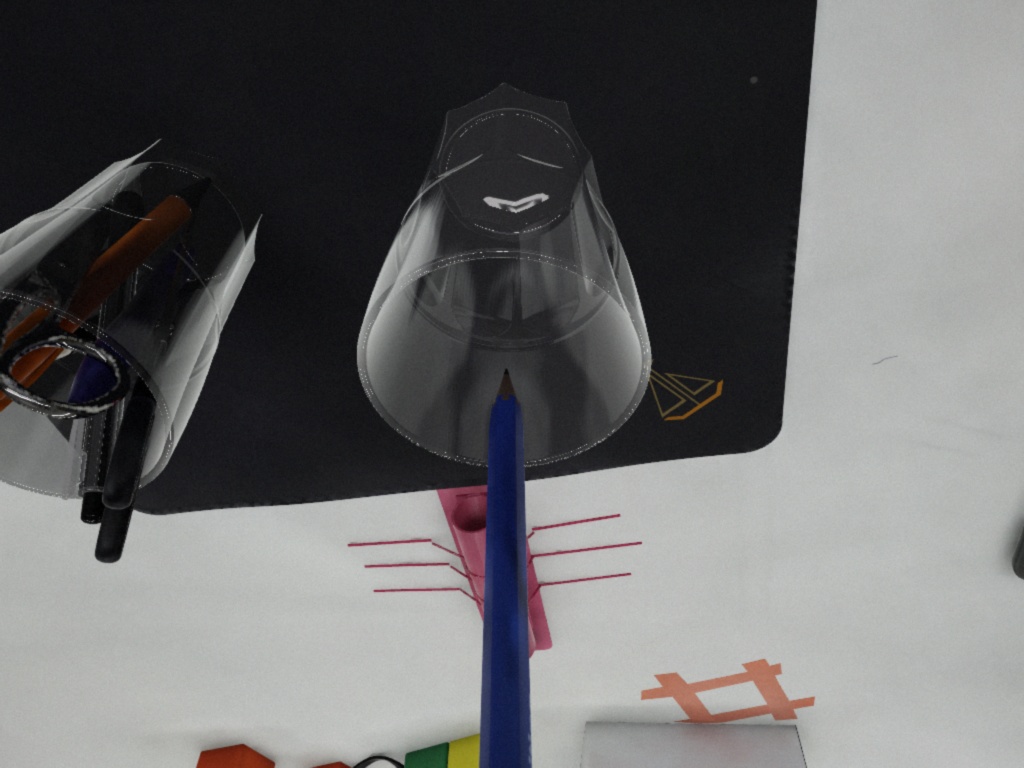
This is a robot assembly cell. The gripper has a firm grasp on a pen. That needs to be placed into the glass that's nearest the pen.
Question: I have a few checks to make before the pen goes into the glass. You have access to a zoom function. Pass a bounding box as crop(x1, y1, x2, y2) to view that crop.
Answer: crop(200, 60, 670, 530)
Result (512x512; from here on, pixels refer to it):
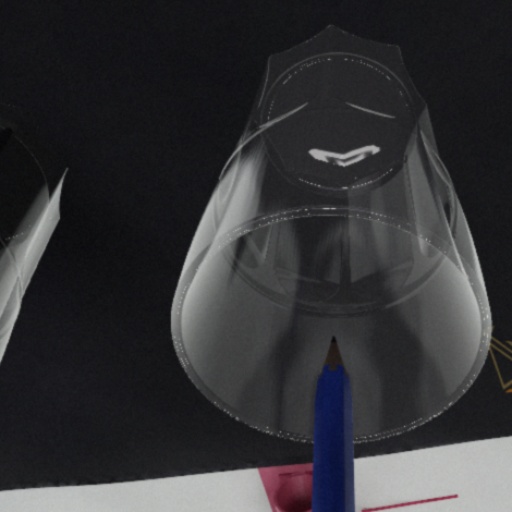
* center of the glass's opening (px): (330, 342)
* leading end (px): (333, 336)
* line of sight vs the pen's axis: 36 degrees
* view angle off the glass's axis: 43 degrees
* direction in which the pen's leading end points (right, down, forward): [0.00, -0.60, 0.80]
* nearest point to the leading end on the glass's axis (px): (330, 354)
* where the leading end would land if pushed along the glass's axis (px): (334, 324)
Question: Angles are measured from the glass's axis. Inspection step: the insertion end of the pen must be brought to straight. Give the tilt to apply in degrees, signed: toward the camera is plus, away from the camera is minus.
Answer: 7°
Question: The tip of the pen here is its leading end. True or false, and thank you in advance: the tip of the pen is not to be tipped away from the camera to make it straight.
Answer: True
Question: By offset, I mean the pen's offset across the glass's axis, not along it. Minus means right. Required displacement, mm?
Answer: 0.6 mm
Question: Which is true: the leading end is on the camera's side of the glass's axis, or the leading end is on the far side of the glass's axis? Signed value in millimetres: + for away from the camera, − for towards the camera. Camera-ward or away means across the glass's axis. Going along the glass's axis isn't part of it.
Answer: -5.7
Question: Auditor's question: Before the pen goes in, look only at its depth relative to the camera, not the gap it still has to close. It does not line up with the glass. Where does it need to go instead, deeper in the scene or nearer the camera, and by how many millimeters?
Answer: Deeper in the scene, 5.7 mm
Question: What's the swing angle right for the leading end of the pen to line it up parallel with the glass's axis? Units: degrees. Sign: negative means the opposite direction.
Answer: 1
